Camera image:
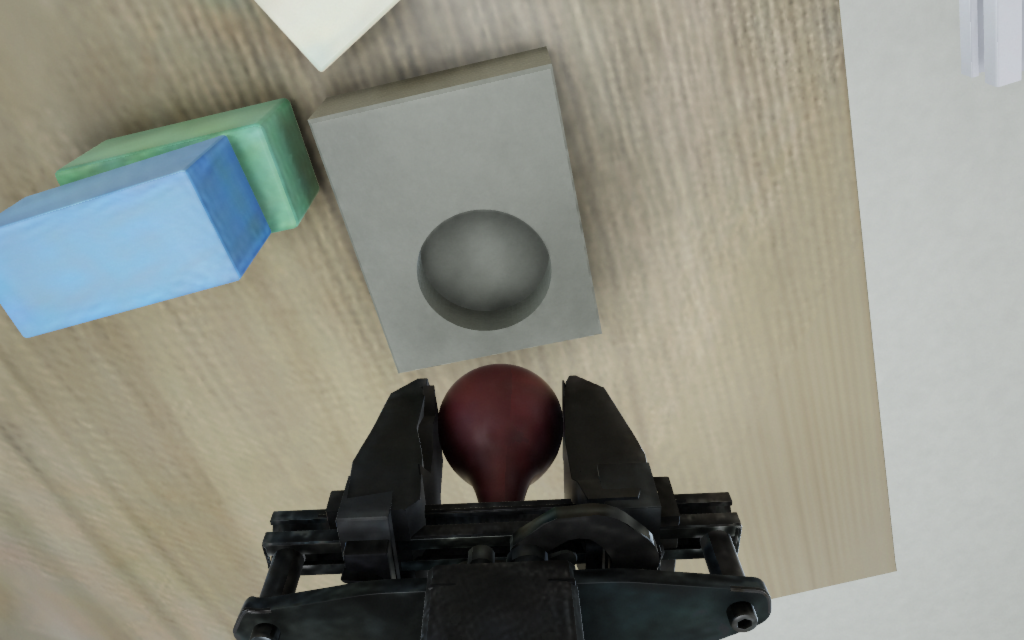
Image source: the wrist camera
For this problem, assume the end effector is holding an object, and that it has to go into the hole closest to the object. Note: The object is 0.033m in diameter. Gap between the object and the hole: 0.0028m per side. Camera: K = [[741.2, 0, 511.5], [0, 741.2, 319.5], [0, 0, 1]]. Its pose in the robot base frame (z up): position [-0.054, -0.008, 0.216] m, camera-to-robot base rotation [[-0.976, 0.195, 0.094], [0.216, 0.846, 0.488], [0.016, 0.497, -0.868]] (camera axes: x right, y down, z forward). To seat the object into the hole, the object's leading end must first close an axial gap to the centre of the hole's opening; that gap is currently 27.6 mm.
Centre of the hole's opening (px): (484, 272)
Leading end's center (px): (500, 402)
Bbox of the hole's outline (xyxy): [416, 209, 551, 330]
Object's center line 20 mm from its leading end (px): (500, 456)
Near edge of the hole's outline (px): (484, 209)
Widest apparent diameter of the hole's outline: 135 px
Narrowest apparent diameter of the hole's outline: 121 px
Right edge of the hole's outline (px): (551, 273)
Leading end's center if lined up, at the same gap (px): (482, 320)
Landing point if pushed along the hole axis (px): (500, 348)
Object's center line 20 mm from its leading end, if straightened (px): (500, 450)
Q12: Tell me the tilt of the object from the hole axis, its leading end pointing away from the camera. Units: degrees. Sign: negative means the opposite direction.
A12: -7
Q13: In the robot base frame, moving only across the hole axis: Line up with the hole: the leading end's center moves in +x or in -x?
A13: -x
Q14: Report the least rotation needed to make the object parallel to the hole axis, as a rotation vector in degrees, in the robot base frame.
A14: [6, -1, 0]
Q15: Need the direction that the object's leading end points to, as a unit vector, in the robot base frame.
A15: [-0.02, -0.11, -0.99]
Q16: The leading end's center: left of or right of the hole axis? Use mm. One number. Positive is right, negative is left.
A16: +5.0
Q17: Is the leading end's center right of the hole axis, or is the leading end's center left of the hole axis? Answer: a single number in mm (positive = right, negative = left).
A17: +5.0
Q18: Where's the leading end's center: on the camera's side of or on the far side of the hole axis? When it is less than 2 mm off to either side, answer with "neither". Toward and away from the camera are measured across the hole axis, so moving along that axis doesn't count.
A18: Far side
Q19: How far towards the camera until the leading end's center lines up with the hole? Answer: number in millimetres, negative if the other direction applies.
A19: +25.6
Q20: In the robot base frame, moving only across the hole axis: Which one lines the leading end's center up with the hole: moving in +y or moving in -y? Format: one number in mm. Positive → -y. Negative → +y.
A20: +26.0
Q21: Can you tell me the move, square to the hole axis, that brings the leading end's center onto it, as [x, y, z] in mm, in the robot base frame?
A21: [-1.3, -26.0, 0.0]
